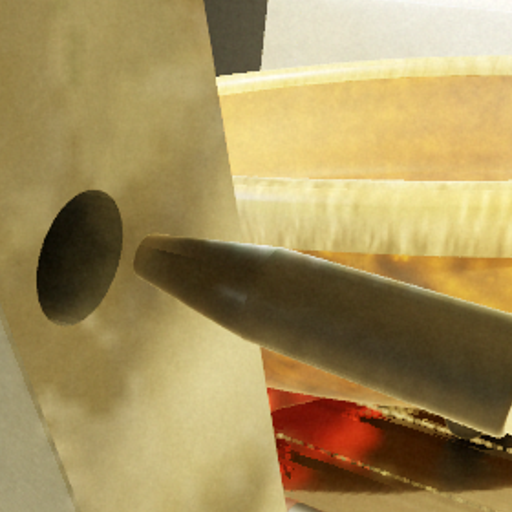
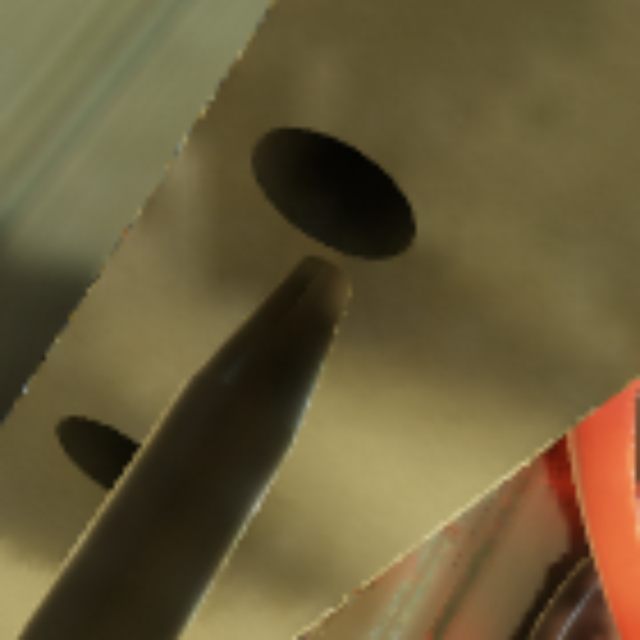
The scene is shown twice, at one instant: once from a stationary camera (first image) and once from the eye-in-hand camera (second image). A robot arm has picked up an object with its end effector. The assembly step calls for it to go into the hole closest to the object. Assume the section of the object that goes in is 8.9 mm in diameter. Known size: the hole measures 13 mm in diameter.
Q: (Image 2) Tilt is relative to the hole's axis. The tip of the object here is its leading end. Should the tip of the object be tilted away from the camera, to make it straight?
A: Yes
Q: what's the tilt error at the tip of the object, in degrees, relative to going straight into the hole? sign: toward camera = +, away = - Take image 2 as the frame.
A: +7.8°
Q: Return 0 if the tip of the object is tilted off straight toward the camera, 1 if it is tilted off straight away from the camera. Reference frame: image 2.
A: 0
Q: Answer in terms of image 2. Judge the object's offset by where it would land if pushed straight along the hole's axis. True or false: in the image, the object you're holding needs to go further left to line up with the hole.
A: True
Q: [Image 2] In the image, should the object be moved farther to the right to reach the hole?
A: No
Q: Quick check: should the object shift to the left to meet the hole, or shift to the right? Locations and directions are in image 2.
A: It should shift to the left.
